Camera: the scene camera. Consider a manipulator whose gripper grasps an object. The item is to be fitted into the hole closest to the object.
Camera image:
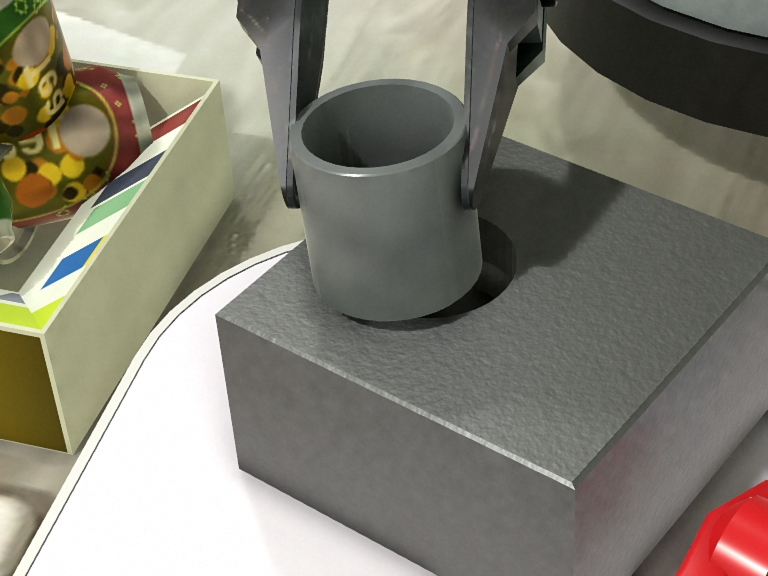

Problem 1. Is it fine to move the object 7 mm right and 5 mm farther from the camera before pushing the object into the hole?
No. Tilt the object's tail end 3 deg right and 3 deg closer to the camera, pivoting on its leading end. Then make that move, and slide it straight in.
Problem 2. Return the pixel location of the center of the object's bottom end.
[397, 269]
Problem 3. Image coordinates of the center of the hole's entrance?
[432, 261]
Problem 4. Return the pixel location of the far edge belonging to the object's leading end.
[395, 220]
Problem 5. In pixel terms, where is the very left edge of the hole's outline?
[346, 266]
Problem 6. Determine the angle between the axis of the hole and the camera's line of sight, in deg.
50 deg
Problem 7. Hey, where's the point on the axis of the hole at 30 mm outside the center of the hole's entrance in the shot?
[425, 137]
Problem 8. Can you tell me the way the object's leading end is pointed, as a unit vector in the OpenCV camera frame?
[0.12, 0.79, 0.60]
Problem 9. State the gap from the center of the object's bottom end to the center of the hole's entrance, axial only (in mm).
3 mm
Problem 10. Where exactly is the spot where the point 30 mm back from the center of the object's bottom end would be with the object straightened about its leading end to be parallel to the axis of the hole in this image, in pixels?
[389, 143]
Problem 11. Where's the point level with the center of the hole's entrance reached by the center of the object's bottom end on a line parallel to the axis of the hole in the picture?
[398, 281]
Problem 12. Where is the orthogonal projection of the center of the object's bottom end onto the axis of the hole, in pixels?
[431, 249]
